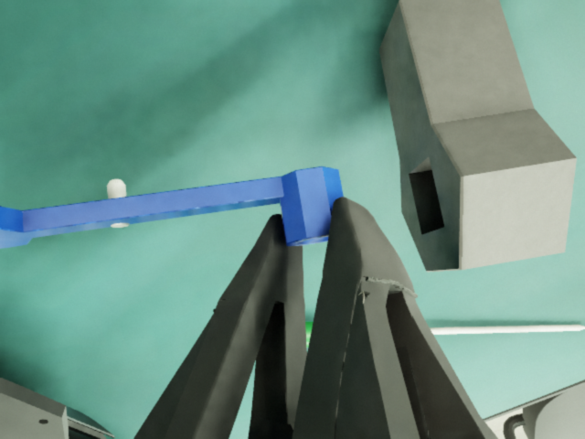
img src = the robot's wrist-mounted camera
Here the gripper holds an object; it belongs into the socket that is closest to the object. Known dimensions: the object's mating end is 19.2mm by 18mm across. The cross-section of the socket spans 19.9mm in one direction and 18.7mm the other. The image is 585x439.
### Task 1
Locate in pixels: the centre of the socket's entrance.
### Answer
[425, 198]
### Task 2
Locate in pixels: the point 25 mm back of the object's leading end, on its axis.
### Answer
[257, 216]
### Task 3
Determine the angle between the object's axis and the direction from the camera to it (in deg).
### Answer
80
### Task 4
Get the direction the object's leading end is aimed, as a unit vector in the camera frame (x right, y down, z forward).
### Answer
[0.99, -0.15, 0.06]
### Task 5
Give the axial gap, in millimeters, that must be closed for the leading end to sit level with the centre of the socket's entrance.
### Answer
24.5 mm
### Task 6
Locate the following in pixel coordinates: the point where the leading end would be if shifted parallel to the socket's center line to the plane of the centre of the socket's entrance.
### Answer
[423, 190]
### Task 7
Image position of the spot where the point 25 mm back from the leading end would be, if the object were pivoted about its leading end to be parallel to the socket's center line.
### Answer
[257, 217]
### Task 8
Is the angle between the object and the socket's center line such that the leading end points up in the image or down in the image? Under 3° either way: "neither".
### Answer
neither
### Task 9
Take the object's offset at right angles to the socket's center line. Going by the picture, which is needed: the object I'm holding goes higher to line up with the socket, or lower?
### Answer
lower
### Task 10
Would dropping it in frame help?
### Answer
Yes
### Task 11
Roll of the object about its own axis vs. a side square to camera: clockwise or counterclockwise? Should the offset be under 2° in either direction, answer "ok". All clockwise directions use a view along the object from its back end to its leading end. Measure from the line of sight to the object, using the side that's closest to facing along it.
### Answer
counterclockwise
